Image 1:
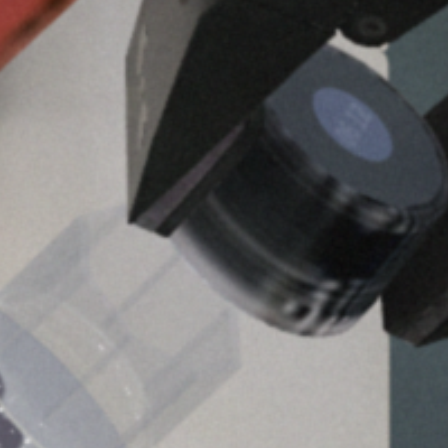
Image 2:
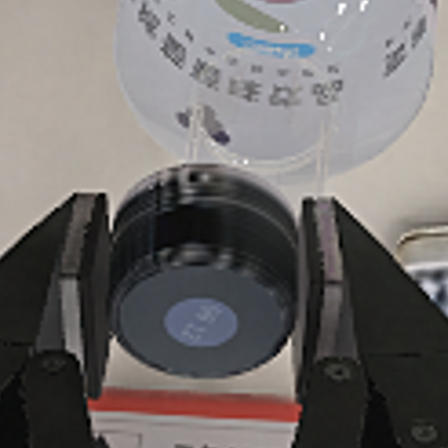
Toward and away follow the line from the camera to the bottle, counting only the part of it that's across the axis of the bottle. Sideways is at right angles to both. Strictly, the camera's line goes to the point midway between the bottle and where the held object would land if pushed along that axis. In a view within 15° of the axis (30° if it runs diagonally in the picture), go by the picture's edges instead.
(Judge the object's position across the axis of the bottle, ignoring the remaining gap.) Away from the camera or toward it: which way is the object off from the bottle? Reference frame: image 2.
away

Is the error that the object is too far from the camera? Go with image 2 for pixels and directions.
Yes

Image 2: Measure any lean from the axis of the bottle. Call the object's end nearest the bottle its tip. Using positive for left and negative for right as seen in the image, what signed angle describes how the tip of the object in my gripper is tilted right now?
5°

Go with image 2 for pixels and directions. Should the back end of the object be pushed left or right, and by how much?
Left, 5°

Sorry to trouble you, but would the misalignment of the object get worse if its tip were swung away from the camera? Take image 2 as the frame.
No

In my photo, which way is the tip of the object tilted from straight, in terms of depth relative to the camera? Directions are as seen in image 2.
Toward the camera

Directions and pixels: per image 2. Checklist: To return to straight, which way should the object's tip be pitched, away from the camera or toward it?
The tip should be pitched 2° away from the camera.

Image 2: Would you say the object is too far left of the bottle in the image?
Yes
